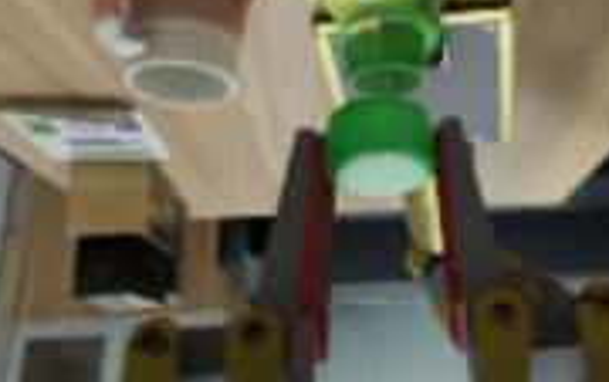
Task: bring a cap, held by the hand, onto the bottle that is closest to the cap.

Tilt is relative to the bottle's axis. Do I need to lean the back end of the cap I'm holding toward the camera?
No.

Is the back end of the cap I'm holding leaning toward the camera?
Yes.

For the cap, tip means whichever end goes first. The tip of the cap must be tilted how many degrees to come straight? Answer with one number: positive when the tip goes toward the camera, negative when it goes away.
+9°

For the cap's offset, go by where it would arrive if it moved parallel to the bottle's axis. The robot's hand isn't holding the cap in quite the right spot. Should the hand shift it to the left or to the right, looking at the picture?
It should shift it to the right.

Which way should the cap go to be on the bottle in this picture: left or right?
right
